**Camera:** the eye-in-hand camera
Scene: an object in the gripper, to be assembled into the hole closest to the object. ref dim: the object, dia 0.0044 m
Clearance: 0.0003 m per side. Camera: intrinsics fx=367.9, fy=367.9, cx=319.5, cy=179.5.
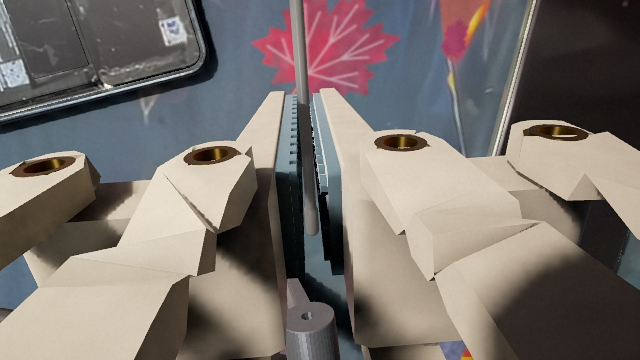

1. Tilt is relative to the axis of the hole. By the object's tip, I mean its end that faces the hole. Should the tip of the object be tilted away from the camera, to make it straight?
No
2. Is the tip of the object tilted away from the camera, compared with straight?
Yes
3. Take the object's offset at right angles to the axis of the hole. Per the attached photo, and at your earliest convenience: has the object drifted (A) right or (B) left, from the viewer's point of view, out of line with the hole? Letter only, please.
A
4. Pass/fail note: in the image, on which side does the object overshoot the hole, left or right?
Right
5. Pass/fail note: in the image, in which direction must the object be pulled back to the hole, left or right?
Left
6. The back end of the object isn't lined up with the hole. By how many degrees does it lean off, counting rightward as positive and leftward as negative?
+3°
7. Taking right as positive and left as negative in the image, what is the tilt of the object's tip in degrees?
-3°
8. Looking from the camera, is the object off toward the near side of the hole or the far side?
Near side
